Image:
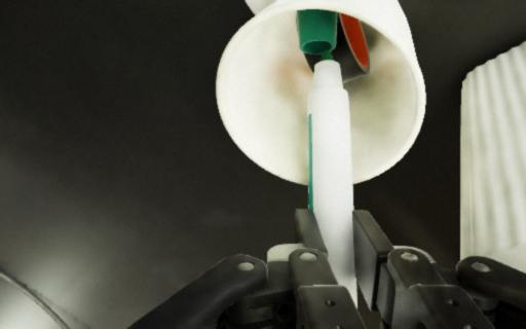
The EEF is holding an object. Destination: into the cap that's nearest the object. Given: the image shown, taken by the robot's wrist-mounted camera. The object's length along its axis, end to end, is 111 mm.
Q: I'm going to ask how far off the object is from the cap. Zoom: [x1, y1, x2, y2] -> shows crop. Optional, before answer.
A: [250, 0, 410, 160]
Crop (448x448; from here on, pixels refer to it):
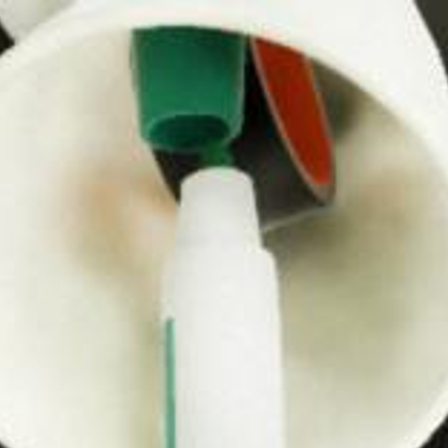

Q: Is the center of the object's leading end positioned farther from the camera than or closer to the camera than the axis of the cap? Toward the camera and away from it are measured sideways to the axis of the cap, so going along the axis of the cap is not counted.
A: closer

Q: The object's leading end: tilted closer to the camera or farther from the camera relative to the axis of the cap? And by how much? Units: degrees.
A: 6 degrees farther

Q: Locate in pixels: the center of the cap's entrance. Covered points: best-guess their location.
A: [189, 132]

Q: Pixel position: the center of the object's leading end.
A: [215, 144]

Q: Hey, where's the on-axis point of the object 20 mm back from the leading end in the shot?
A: [218, 258]

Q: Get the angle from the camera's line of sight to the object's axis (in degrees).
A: 60

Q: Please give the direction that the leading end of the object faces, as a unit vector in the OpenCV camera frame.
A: [0.02, -0.96, 0.27]

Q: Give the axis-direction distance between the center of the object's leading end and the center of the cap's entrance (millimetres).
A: 3.6

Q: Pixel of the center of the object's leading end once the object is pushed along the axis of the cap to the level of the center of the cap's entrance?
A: [215, 123]

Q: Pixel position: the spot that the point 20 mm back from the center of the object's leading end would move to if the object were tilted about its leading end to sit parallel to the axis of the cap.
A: [215, 264]
